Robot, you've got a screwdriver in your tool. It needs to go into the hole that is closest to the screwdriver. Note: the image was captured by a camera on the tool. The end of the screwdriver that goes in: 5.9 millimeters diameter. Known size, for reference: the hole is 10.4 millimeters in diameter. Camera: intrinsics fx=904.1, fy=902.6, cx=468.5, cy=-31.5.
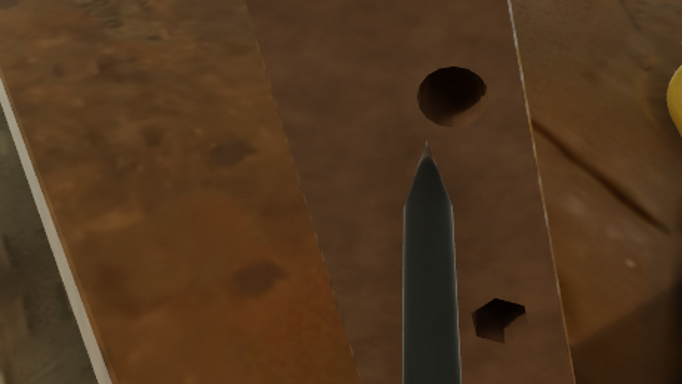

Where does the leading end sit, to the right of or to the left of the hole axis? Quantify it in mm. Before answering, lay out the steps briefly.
Leading end at (426,140), hole at (452,97)
Gap along the axis ≈ 12.9 mm
Pushed straight in, it lands at (428,89)
Its miss has a component of 24.6 px left
Scale that way ≈ 6.8 px/mm
Offset = 24.6 / 6.8 = 3.6 mm
Final answer: 3.6 mm left
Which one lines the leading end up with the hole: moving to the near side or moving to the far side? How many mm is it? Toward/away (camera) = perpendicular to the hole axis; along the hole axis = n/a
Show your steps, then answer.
Leading end at (426,140), hole at (452,97)
Gap along the axis ≈ 12.9 mm
Pushed straight in, it lands at (428,89)
Its miss has a component of 8.2 px to the near side
Scale that way ≈ 5.81 px/mm
Offset = 8.2 / 5.81 = 1.4 mm
Final answer: 1.4 mm to the far side
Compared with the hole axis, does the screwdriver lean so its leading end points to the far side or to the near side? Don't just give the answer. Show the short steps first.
Leading end at (426,140)
20 mm back along its center line: (430,261)
If it were straight, that would be at (422,242)
The difference has a component of 20.3 px to the far side
At about 6.84 px/mm, that's 20.3 / 6.84 = 3.0 mm
Its tail end leans asin(3.0 / 20) = 9° that way, so its leading end points to the near side
Final answer: near side
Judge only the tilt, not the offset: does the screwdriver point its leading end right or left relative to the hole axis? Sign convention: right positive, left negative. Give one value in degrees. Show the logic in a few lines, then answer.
Leading end at (426,140)
20 mm back along its center line: (430,261)
If it were straight, that would be at (422,242)
The difference has a component of 7.3 px right
At about 8.76 px/mm, that's 7.3 / 8.76 = 0.8 mm
Its tail end leans asin(0.8 / 20) = 2° that way, so its leading end points left
Final answer: -2
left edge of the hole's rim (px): (416,97)
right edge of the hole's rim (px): (488,97)
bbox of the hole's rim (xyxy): [417, 67, 488, 126]
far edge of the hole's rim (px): (452,127)
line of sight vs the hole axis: 32°
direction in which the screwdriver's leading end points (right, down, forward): [-0.06, -0.54, 0.84]
